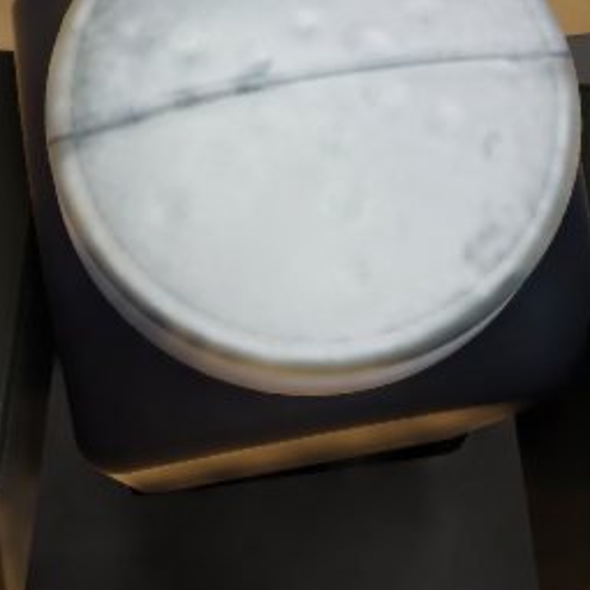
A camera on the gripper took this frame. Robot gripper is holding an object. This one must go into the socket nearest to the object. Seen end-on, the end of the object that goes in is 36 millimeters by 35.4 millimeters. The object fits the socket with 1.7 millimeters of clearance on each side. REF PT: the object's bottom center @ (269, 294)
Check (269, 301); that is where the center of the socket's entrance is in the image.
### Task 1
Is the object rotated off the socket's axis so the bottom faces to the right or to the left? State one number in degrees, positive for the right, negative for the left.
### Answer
-1.1
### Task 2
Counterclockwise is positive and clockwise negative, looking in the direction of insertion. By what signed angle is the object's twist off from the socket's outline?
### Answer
+2.6°
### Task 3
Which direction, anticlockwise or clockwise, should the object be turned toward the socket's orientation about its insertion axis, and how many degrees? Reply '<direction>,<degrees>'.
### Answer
clockwise,2.6
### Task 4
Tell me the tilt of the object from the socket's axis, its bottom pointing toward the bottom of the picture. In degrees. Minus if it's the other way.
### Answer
-1.1
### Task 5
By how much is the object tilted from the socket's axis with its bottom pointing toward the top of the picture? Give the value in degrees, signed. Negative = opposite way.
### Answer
1.1
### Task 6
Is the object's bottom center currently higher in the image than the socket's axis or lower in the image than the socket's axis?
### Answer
lower
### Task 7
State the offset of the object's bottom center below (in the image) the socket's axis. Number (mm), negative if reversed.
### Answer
1.6
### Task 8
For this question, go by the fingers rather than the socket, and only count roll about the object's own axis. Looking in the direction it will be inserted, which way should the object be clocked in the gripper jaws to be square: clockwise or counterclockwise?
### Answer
Clockwise
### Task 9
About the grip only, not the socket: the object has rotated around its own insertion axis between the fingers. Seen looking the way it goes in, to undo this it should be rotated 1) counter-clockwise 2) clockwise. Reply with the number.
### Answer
2
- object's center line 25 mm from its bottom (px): (286, 246)
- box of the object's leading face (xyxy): [74, 106, 474, 499]
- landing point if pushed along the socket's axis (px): (264, 315)
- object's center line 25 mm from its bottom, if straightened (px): (281, 241)
